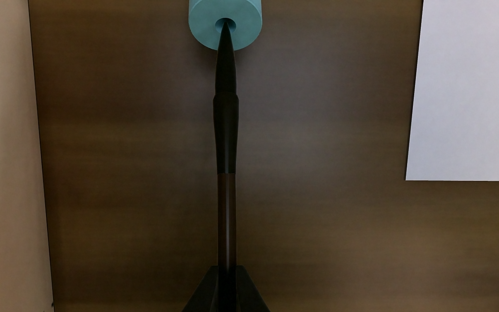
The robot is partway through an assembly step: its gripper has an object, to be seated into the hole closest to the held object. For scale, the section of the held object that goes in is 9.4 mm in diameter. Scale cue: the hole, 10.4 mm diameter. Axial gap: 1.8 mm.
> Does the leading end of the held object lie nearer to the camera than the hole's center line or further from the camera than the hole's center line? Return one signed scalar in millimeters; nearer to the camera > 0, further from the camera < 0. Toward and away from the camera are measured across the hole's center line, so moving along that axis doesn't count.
4.4
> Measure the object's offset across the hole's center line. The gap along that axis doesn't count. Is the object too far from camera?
No
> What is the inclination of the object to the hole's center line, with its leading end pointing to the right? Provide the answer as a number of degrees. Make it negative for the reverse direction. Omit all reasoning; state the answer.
0
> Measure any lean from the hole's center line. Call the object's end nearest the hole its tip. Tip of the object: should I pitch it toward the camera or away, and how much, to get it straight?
Away, 5°
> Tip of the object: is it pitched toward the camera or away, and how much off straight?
Toward, 5°
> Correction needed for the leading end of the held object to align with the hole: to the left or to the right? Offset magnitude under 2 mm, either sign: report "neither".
neither
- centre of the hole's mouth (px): x=225, y=26
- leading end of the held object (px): x=225, y=22
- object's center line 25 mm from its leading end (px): x=225, y=70
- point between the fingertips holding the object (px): x=227, y=277
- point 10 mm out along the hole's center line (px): x=225, y=43
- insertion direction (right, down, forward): [-0.02, -0.96, 0.28]
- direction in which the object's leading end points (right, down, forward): [-0.02, -0.98, 0.19]
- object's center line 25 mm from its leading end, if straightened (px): x=225, y=67
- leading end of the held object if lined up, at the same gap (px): x=225, y=29
